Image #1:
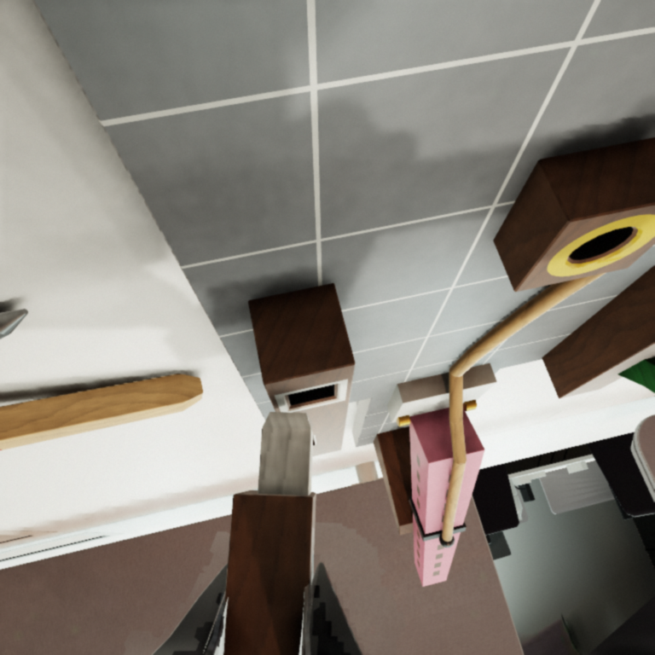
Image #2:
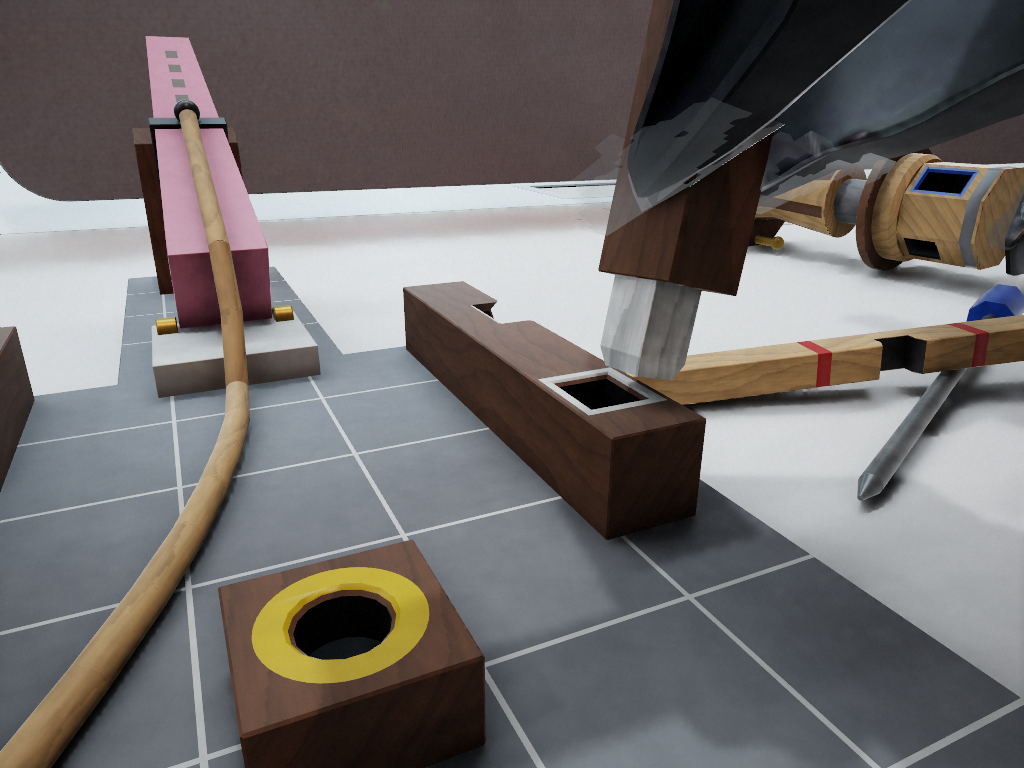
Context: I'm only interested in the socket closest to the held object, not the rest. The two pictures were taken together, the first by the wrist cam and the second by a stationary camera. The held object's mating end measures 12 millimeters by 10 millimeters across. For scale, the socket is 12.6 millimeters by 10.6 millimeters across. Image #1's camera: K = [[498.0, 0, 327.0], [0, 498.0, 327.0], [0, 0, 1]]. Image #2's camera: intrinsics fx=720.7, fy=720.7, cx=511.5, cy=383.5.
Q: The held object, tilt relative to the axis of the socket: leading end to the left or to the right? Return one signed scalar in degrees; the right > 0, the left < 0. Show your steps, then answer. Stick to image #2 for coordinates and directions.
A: Leading end at (637, 372)
30 mm back along its center line: (675, 199)
If it were straight, that would be at (650, 196)
The difference has a component of 27.0 px to the right
At about 6.2 px/mm, that's 27.0 / 6.2 = 4.4 mm
Its back end leans asin(4.4 / 30) = 8° that way, so its leading end points to the left
Final answer: -8
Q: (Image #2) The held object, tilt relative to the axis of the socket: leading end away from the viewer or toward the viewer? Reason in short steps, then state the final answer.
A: If it were straight, the held object would be seen about 70° from end-on
It's seen about 84° from end-on
Its back end leans 84 - 70 = 14° away from the viewer, so its leading end points toward the viewer
Final answer: toward
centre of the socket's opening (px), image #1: (312, 398)
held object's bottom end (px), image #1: (289, 414)
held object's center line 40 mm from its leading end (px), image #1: (278, 624)
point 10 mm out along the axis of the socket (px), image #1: (322, 442)
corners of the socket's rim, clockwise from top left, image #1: (285, 395), (337, 384), (336, 399), (289, 410)
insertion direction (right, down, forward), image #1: [-0.22, -0.90, 0.37]
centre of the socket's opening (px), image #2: (600, 389)
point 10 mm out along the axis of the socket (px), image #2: (603, 335)
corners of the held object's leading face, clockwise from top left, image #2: (601, 364), (638, 369), (676, 381), (636, 376)
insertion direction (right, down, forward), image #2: [0.00, 0.93, 0.36]
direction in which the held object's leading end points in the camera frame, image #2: [-0.19, 0.97, 0.15]
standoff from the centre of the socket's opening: 3.3 mm
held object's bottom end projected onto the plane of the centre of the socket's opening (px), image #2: (636, 390)
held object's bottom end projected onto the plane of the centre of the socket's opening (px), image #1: (286, 400)
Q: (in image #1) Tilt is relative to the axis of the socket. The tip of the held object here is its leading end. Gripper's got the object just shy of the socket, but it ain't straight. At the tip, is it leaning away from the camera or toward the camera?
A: Toward
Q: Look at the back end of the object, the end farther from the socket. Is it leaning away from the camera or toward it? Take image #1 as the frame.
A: Away
